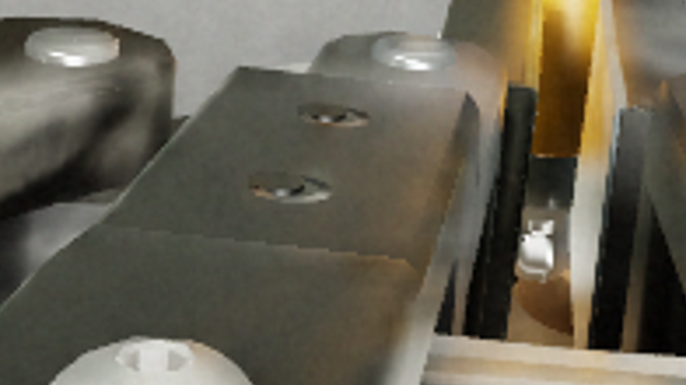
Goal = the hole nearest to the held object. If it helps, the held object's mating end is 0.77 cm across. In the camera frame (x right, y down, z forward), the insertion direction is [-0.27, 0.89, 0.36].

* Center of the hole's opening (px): (569, 301)
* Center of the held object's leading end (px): (536, 273)
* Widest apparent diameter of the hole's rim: 114 px
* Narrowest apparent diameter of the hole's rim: 63 px
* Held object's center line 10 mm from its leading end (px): (547, 159)
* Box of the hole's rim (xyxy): [514, 267, 624, 336]
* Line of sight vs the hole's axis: 57 degrees
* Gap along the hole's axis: 1.5 mm
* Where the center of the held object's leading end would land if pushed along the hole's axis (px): (531, 289)
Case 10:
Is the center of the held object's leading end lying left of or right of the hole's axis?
Left
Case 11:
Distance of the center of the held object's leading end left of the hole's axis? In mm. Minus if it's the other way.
3.4
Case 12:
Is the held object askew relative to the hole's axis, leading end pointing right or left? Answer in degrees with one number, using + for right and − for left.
11
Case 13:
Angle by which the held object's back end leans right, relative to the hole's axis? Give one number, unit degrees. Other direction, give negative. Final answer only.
-11
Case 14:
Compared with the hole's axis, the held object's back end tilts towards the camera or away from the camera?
Away
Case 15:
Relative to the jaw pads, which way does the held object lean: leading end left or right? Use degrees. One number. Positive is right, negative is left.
0
